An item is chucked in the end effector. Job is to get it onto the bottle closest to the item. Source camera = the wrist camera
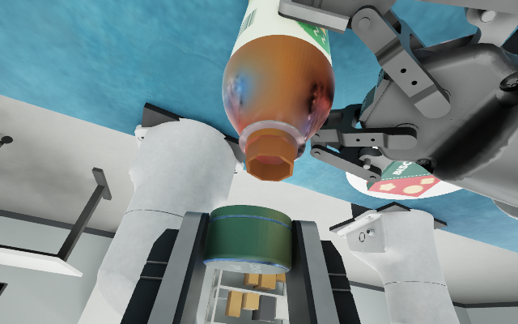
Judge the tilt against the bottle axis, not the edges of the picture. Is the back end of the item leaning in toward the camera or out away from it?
away
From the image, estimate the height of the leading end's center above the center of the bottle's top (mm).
29.3
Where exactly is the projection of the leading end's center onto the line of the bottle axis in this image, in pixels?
(263, 231)
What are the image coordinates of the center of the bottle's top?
(269, 168)
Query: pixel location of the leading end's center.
(250, 219)
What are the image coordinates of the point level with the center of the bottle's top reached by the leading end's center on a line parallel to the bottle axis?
(259, 154)
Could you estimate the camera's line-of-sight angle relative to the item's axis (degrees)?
72
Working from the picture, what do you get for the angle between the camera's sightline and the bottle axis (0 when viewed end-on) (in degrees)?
56
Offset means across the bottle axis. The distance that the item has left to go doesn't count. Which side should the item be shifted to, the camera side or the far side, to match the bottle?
The far side, 9.9 mm.
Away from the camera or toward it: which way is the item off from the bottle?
toward
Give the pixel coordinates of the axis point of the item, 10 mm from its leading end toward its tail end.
(248, 249)
